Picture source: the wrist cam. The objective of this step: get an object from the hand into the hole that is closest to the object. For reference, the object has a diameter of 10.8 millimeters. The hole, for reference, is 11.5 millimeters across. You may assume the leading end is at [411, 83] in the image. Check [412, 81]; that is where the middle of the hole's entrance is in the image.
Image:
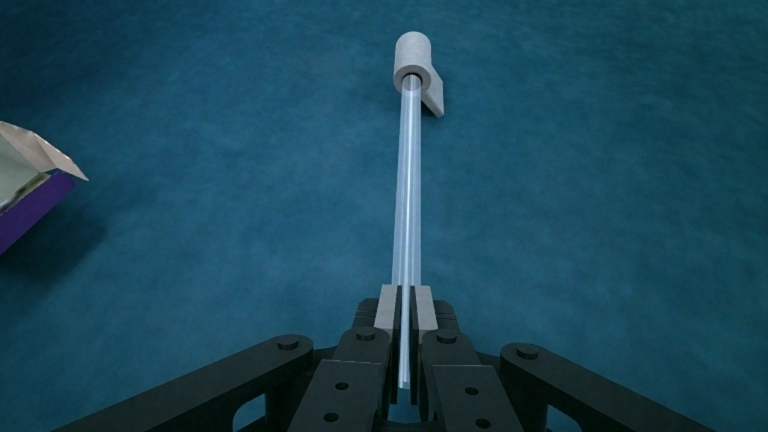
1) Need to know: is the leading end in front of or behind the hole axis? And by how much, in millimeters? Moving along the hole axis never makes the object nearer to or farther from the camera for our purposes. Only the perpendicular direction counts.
behind, 1.1 mm
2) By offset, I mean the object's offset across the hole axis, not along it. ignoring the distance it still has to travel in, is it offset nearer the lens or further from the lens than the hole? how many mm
further from the lens, 1.1 mm
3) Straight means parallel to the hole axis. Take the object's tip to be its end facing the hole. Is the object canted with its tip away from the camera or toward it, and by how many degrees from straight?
Tip away from the camera, 4.7°
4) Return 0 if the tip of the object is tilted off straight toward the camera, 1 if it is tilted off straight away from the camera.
1
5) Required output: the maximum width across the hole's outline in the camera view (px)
20 px
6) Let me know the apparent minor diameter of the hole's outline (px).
17 px
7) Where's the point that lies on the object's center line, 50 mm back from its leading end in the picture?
[410, 134]
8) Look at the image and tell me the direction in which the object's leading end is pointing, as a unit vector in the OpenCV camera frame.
[0.06, -0.73, 0.68]
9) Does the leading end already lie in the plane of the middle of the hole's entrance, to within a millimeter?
yes
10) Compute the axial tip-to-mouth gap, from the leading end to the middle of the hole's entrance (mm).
0.5 mm
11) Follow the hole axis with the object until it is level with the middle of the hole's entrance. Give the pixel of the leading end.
[411, 82]
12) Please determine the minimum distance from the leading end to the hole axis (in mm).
1.1 mm
